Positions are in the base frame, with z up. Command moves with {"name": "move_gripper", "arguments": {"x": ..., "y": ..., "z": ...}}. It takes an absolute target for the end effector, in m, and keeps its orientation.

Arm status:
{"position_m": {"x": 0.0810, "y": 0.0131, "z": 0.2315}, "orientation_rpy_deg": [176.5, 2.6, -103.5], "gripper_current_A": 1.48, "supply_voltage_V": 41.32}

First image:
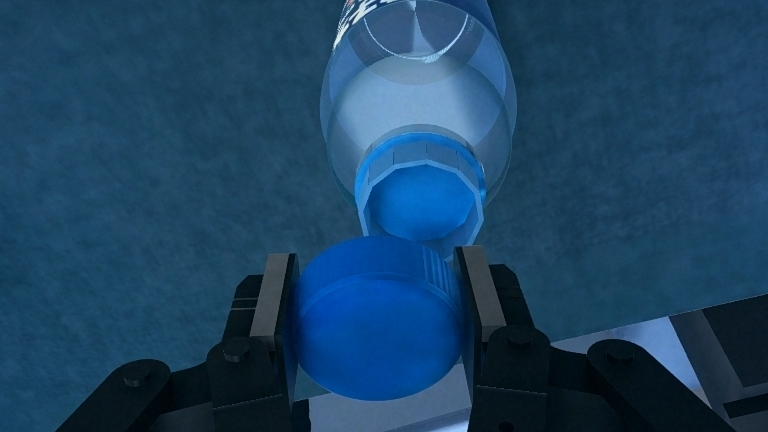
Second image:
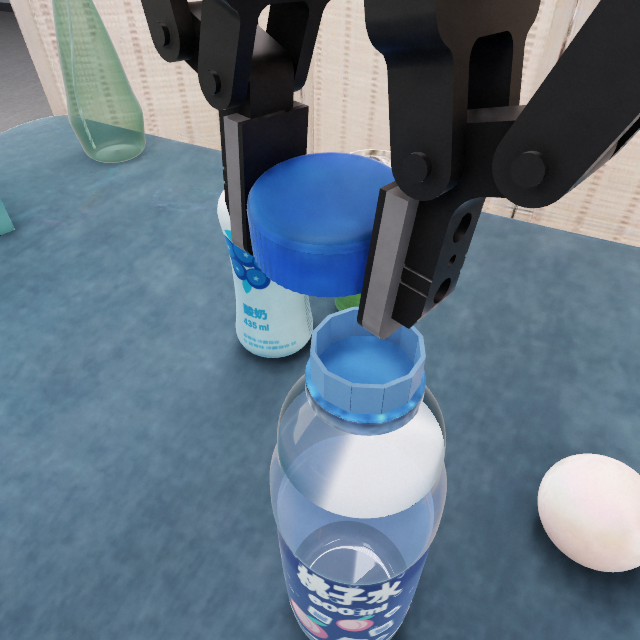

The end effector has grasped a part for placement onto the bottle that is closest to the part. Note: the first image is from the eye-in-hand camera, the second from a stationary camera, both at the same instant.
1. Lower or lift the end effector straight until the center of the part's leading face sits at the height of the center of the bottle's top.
{"name": "move_gripper", "arguments": {"x": 0.0810, "y": 0.0131, "z": 0.1990}}
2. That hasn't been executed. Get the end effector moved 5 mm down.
{"name": "move_gripper", "arguments": {"x": 0.0810, "y": 0.0131, "z": 0.2265}}
